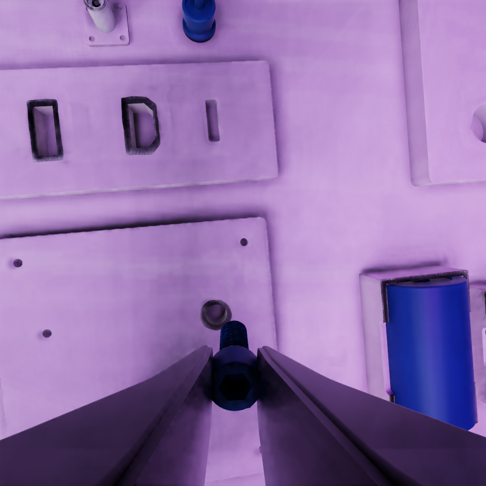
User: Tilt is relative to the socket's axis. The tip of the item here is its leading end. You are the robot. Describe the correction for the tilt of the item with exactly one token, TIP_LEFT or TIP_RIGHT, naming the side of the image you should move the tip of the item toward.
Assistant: TIP_LEFT
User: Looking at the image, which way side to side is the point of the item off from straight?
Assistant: Right
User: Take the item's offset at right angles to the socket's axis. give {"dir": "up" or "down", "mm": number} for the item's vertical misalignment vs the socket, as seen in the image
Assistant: {"dir": "up", "mm": 4.0}
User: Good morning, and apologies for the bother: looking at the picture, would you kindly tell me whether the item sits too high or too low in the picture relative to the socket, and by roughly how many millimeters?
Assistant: Too high, by 4.0 mm
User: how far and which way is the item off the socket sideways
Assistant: 3.8 mm right
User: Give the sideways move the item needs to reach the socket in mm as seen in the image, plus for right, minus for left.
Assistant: -3.8 mm
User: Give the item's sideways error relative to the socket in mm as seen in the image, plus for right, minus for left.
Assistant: +3.8 mm
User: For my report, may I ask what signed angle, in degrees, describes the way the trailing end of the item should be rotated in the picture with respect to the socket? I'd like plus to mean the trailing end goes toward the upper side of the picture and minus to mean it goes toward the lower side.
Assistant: +10°
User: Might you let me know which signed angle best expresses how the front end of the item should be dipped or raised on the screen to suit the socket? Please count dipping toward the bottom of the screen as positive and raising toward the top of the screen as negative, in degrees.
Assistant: +10°
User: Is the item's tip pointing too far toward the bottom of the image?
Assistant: No
